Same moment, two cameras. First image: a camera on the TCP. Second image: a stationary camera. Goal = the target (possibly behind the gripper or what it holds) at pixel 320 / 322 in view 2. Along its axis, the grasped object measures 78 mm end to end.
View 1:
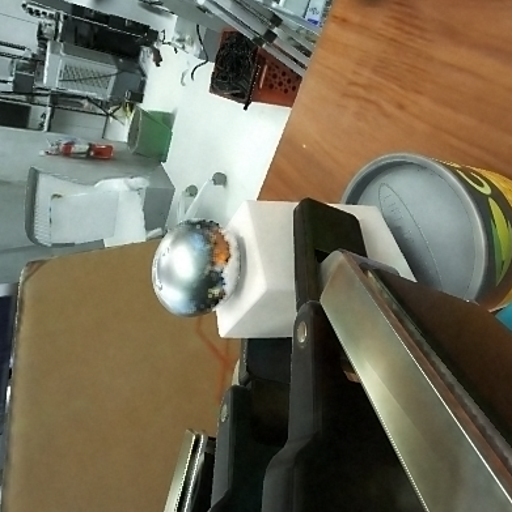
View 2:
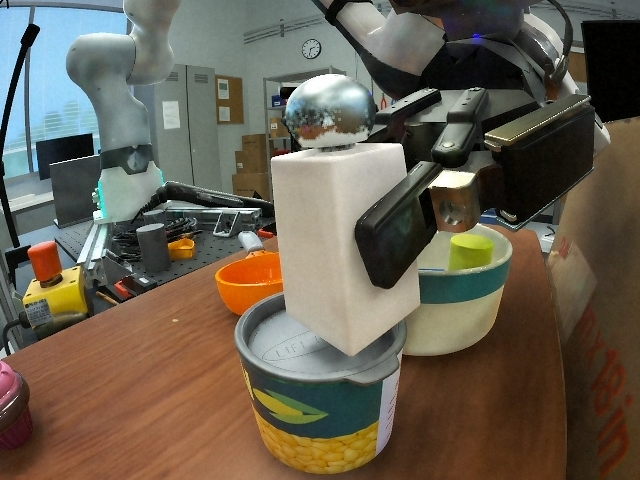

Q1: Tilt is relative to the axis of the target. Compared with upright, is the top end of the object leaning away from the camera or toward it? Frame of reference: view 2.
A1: toward

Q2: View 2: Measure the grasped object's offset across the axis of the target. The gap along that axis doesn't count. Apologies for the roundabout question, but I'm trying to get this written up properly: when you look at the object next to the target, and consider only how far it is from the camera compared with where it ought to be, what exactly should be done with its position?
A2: Move it farther from the camera

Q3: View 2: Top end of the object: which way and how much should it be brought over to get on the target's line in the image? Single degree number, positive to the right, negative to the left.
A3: 5°

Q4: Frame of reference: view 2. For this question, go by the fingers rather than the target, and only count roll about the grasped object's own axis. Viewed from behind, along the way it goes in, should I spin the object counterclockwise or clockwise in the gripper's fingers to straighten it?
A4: counterclockwise

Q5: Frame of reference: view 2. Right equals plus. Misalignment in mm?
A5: 12.2 mm

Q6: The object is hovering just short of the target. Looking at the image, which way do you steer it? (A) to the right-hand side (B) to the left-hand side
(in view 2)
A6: B
